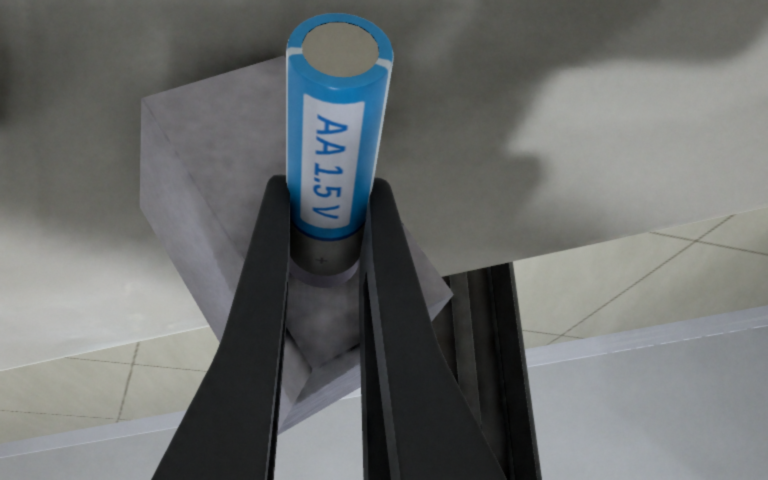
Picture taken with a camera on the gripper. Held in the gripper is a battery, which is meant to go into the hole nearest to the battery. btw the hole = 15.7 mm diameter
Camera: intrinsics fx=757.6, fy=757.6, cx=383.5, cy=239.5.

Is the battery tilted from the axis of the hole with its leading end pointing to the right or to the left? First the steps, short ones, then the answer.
Leading end at (324, 247)
50 mm back along its center line: (340, 48)
If it were straight, that would be at (404, 64)
The difference has a component of 64.8 px to the left
At about 7.67 px/mm, that's 64.8 / 7.67 = 8.4 mm
Its rear end leans asin(8.4 / 50) = 10° that way, so its leading end points to the right
So: Right
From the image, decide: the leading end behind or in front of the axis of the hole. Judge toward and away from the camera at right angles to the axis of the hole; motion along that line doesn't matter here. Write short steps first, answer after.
Leading end at (324, 247), hole at (320, 251)
Gap along the axis ≈ 4.9 mm
Pushed straight in, it lands at (319, 260)
Its miss has a component of 8.6 px toward the viewer
Scale that way ≈ 4.46 px/mm
Offset = 8.6 / 4.46 = 1.9 mm
So: In front
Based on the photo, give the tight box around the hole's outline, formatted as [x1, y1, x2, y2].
[280, 216, 359, 287]
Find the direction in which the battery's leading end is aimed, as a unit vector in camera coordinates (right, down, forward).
[-0.11, 0.53, 0.84]
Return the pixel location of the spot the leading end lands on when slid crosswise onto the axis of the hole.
(325, 238)
